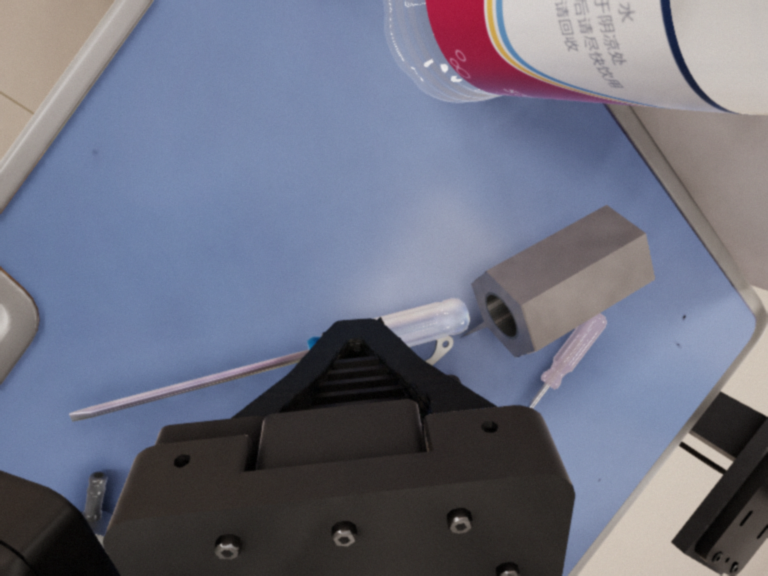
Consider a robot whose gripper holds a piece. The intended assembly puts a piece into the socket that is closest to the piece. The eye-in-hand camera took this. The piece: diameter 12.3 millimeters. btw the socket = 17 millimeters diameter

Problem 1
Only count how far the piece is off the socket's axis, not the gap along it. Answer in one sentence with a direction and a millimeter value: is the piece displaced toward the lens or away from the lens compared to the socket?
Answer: It is displaced 5.3 mm toward the lens.
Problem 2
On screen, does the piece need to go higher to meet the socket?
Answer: No
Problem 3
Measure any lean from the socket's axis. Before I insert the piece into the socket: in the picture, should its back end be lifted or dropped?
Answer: Dropped
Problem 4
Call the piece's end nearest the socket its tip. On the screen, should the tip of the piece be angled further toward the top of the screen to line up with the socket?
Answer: Yes
